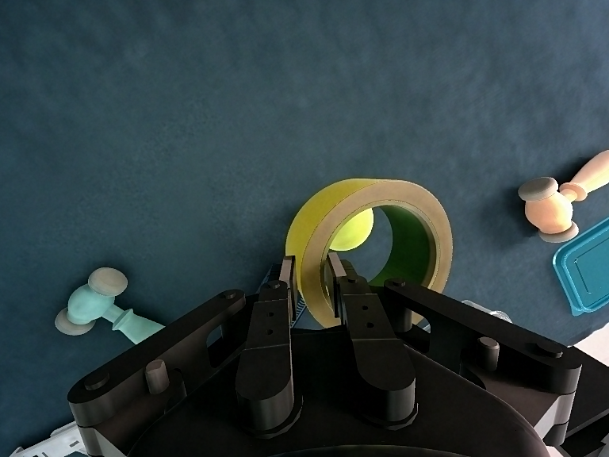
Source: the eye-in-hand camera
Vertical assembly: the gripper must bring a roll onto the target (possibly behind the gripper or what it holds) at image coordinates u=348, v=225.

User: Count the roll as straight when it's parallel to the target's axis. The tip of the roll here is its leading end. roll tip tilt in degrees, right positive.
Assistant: -10

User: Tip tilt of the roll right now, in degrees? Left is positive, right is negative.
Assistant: +10°

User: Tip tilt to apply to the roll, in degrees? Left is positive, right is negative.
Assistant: -10°

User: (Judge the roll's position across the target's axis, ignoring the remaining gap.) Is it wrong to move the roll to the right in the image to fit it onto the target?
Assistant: No

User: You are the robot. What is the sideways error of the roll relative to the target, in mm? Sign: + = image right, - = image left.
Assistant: -5.8 mm

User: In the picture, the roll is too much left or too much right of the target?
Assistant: Too much left

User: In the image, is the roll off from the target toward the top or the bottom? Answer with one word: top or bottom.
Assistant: bottom
